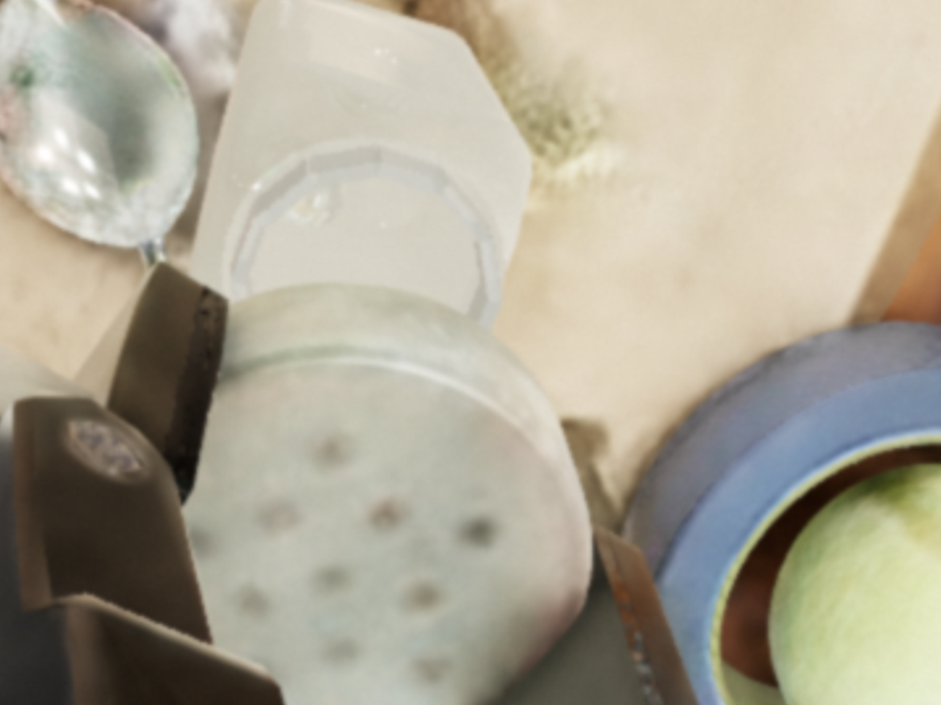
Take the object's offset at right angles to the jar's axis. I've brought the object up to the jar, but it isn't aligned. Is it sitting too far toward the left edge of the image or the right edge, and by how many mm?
The left edge, 5.1 mm
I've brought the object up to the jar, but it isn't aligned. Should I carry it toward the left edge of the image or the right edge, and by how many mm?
The right edge, 5.1 mm
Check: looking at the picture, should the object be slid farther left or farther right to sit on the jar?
Farther right
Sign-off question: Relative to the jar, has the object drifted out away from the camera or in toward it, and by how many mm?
In toward the camera, 7.1 mm
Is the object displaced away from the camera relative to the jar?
No
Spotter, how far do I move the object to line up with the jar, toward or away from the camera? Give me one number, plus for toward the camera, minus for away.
-7.1 mm
